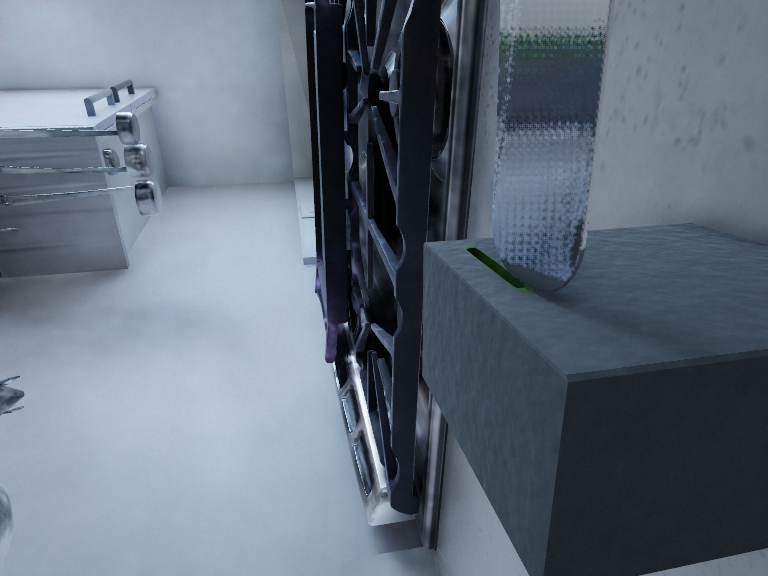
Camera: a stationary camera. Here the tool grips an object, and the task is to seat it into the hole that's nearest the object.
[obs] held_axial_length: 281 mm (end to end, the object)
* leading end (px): (528, 285)
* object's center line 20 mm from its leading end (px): (535, 186)
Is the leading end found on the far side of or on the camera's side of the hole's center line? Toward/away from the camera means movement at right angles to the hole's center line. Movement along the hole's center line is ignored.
camera's side
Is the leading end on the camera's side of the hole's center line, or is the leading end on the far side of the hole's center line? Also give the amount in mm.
13.5 mm to the camera's side
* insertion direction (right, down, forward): [0.02, 0.94, 0.35]
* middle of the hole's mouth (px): (493, 265)
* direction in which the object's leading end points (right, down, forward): [0.04, 0.93, 0.36]
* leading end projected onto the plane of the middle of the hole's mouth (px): (527, 287)
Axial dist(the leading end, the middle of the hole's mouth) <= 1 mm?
yes
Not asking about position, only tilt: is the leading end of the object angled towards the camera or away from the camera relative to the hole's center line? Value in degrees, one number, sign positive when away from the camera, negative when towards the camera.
1
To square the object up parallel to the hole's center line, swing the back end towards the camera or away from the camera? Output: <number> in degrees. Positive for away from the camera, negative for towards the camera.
1
